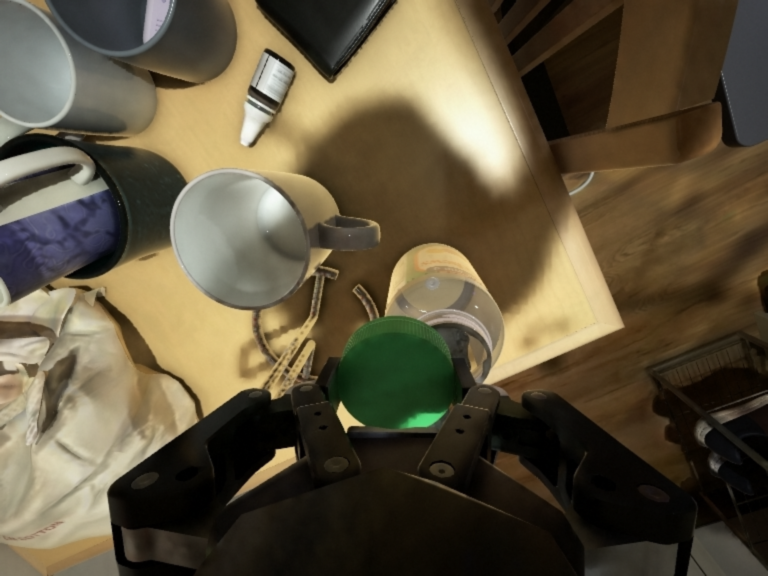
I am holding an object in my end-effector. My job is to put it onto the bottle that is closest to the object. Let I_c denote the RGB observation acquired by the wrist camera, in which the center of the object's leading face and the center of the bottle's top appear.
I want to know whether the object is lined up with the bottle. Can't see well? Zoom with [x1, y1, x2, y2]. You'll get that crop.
[150, 200, 480, 530]
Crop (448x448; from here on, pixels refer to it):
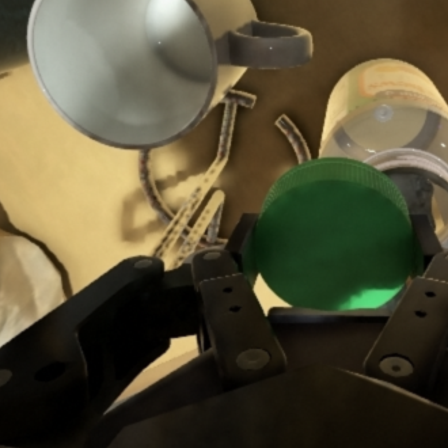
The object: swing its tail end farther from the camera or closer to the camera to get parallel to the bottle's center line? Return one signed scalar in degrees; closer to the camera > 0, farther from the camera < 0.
1
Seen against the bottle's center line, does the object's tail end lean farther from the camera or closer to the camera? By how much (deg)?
1° farther
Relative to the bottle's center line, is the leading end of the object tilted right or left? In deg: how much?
1° left
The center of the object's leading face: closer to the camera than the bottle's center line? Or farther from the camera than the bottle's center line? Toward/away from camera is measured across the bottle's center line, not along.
Closer
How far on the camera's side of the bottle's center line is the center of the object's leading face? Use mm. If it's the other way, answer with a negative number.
6
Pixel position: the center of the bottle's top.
(404,219)
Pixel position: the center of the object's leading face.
(334,224)
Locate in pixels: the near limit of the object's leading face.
(328,156)
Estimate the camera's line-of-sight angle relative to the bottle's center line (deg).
31
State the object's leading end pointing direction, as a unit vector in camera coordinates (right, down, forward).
[0.06, -0.33, 0.94]
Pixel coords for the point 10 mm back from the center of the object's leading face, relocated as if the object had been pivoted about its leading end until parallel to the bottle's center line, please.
(333,238)
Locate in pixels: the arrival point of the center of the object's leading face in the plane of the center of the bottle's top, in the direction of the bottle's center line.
(335,210)
